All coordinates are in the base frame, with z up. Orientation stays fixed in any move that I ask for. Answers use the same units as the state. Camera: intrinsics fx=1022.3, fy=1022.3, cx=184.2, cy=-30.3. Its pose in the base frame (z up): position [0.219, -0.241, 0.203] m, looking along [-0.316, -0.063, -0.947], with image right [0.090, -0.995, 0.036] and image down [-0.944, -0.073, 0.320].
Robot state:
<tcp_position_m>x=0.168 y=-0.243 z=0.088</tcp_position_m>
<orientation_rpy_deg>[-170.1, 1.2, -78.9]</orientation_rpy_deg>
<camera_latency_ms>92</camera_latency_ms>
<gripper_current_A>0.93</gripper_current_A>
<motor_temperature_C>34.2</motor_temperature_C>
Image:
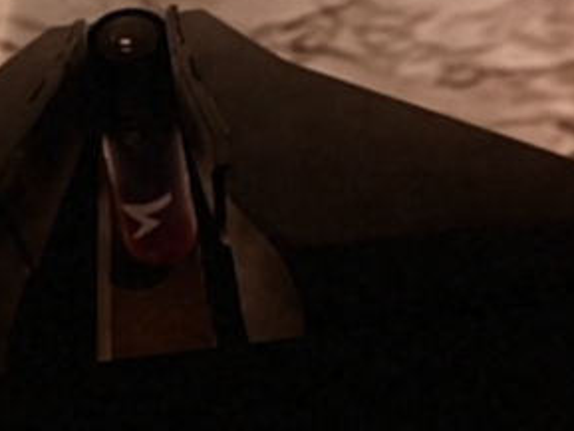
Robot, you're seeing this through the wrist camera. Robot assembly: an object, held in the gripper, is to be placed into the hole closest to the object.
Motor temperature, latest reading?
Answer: 34.2 C
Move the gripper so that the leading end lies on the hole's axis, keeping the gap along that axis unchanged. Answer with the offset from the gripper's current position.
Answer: x=0.000 y=0.004 z=-0.001
